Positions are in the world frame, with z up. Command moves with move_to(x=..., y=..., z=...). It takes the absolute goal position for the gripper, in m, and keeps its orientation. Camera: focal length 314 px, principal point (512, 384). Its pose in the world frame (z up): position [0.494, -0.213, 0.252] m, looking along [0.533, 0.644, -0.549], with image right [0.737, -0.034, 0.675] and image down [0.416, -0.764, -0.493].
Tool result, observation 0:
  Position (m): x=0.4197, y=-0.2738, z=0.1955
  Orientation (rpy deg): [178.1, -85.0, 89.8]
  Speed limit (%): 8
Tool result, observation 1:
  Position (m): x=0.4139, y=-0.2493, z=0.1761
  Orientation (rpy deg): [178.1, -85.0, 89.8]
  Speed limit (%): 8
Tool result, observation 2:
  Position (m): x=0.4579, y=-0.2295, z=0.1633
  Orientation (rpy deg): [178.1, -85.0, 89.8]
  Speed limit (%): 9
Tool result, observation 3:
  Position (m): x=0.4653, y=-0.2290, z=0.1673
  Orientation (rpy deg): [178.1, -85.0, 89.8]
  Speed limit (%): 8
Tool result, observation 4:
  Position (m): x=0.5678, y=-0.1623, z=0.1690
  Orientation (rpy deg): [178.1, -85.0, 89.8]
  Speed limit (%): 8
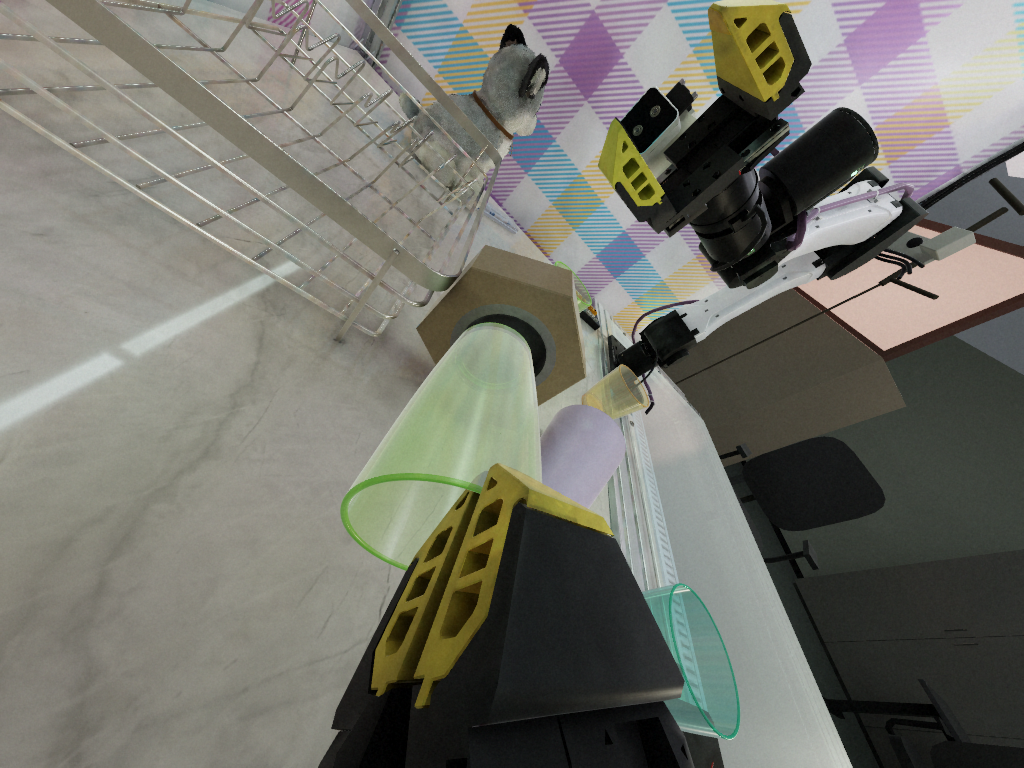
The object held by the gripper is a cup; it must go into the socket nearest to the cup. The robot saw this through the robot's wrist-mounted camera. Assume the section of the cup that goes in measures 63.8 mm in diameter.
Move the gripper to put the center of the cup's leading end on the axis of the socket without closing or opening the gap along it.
move_to(x=0.5710, y=-0.1631, z=0.1752)

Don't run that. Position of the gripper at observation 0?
x=0.4197, y=-0.2738, z=0.1955

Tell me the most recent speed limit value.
8%
